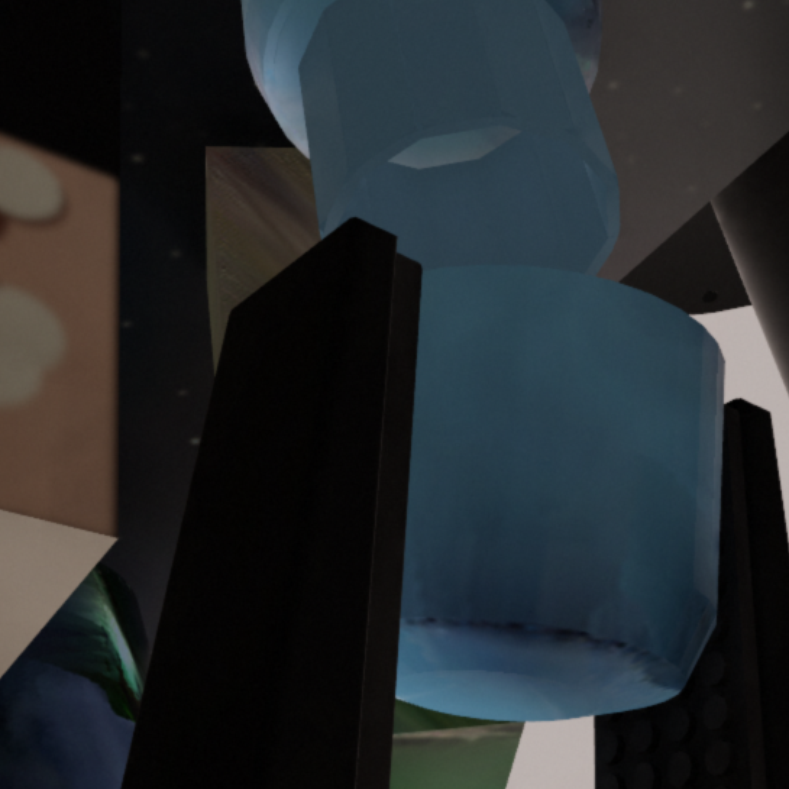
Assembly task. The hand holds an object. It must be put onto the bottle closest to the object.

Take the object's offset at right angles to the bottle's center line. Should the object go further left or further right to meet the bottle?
left
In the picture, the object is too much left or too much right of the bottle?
Too much right
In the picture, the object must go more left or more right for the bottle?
More left
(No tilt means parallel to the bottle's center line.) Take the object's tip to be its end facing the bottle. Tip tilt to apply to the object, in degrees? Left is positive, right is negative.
+17°
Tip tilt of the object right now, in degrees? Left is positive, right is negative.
-17°
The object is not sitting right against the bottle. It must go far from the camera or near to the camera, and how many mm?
Far from the camera, by 1 mm.
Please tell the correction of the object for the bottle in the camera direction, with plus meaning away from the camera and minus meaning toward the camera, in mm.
+1 mm
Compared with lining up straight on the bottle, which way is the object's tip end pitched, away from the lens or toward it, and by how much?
Toward the lens, 14°
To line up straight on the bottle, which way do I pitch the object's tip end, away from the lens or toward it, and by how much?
Away from the lens, 14°
